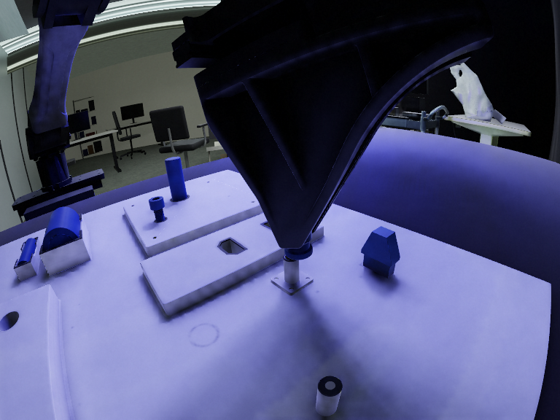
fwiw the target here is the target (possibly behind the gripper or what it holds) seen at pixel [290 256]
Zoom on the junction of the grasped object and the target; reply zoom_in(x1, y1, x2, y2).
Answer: zoom_in(240, 220, 340, 320)
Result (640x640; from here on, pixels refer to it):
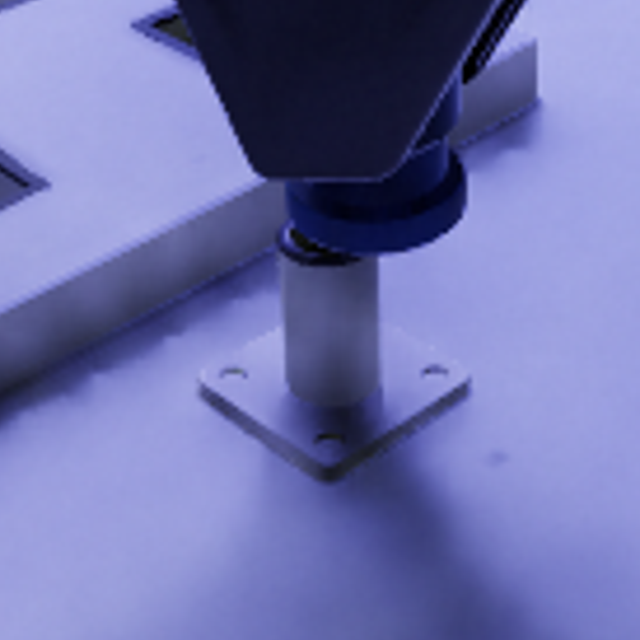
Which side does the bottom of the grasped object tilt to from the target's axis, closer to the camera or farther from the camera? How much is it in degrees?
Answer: 1 degree farther
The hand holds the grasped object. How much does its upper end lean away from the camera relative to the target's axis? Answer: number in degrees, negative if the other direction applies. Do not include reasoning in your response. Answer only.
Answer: -1
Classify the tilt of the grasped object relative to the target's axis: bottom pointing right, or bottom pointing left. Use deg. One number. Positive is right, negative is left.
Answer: 1
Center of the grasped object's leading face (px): (377, 206)
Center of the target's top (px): (327, 232)
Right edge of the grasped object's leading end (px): (467, 202)
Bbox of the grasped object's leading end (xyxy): [287, 158, 467, 259]
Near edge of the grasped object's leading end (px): (380, 259)
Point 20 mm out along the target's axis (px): (317, 13)
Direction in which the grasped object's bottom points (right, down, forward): [0.07, 0.91, 0.42]
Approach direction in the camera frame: [0.06, 0.91, 0.41]
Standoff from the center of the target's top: 2.2 mm
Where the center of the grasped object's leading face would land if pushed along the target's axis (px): (377, 229)
